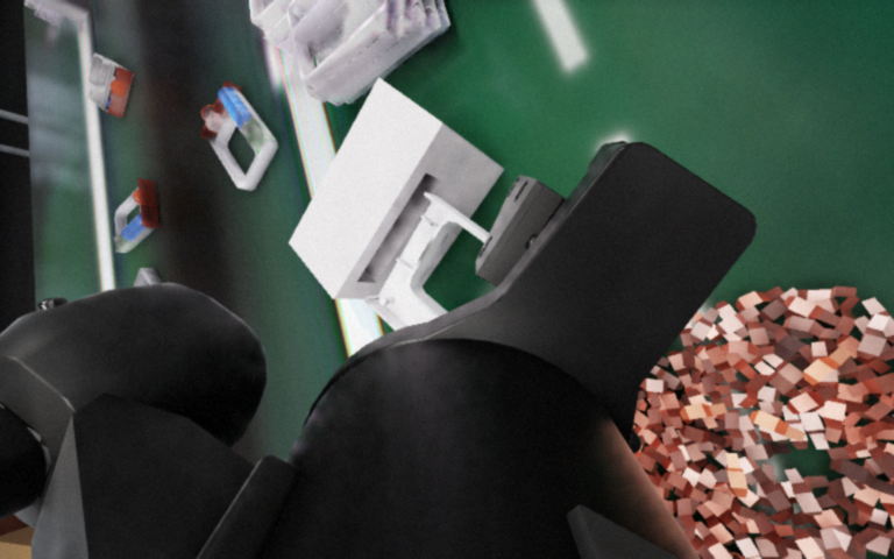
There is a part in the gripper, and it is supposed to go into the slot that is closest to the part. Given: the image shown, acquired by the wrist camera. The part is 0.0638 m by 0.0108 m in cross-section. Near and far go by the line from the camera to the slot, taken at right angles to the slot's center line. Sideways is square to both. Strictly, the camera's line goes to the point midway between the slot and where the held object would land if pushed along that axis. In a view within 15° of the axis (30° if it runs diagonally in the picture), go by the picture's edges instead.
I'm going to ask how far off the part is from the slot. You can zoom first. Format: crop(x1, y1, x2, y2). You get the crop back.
crop(250, 120, 500, 370)
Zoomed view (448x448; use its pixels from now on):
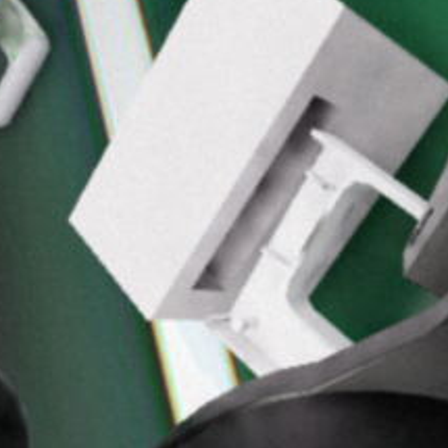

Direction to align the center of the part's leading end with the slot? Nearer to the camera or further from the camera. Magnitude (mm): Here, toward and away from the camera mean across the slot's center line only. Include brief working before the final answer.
Leading end at [267, 232], slot at [266, 201]
Gap along the axis ≈ 12.4 mm
Pushed straight in, it lands at [241, 206]
Its miss has a component of 13.8 px nearer to the camera
Scale that way ≈ 2.06 px/mm
Offset = 13.8 / 2.06 = 6.7 mm
So: 6.7 mm further

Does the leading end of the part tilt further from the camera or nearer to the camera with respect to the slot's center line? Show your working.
If it were straight, the part would be seen about 56° from end-on
It's seen about 60° from end-on
Its tail end leans 60 - 56 = 4° further from the camera, so its leading end points nearer to the camera
So: nearer

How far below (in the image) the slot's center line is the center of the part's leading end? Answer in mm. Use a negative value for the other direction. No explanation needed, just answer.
6.2

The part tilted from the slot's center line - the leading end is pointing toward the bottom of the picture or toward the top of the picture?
down

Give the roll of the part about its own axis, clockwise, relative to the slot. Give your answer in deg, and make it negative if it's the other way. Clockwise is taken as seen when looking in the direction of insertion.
-1
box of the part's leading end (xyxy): [203, 128, 333, 324]
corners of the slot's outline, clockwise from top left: [314, 94], [344, 109], [226, 291], [190, 289]
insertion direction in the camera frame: [-0.64, -0.63, 0.44]
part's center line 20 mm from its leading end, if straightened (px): [311, 276]
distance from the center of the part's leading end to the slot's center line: 9.1 mm
